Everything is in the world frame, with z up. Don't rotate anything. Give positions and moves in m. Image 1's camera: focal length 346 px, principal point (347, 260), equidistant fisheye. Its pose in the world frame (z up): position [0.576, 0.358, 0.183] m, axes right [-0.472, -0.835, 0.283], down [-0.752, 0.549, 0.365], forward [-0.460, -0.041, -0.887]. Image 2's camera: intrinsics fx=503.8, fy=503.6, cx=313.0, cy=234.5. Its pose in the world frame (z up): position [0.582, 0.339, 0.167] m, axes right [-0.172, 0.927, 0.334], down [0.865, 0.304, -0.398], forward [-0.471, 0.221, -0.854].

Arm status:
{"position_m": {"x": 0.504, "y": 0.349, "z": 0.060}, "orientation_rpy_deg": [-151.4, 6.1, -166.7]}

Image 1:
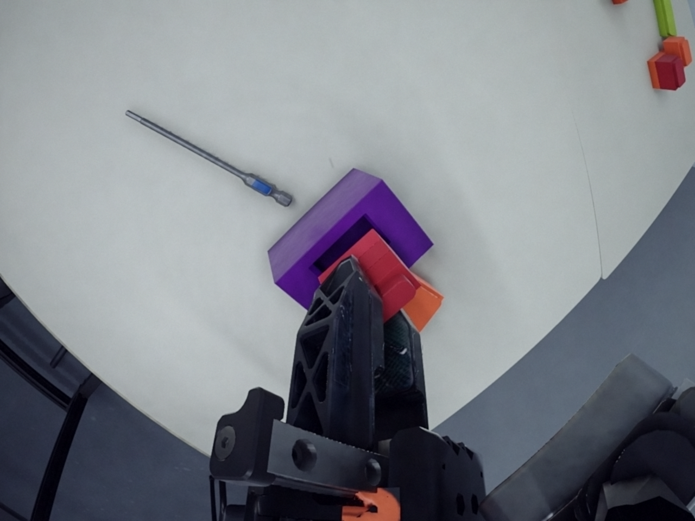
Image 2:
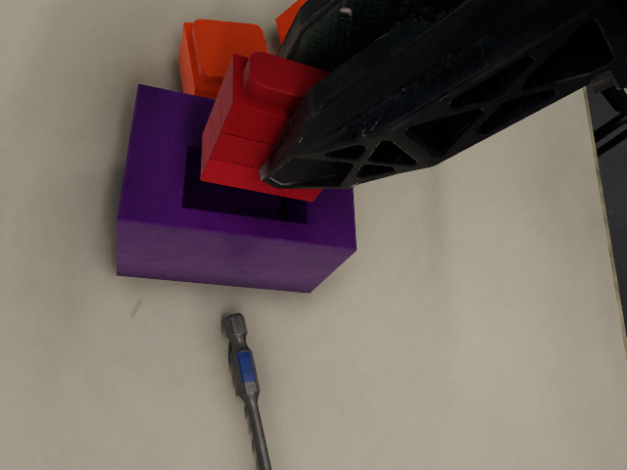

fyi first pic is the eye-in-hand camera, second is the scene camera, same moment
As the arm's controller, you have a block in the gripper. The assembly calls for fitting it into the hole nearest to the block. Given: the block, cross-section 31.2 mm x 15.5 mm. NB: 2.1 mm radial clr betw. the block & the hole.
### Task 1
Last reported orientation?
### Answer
[-151.4, 6.1, -166.7]
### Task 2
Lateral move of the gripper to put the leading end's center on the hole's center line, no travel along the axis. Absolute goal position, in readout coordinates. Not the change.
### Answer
{"x": 0.504, "y": 0.348, "z": 0.060}
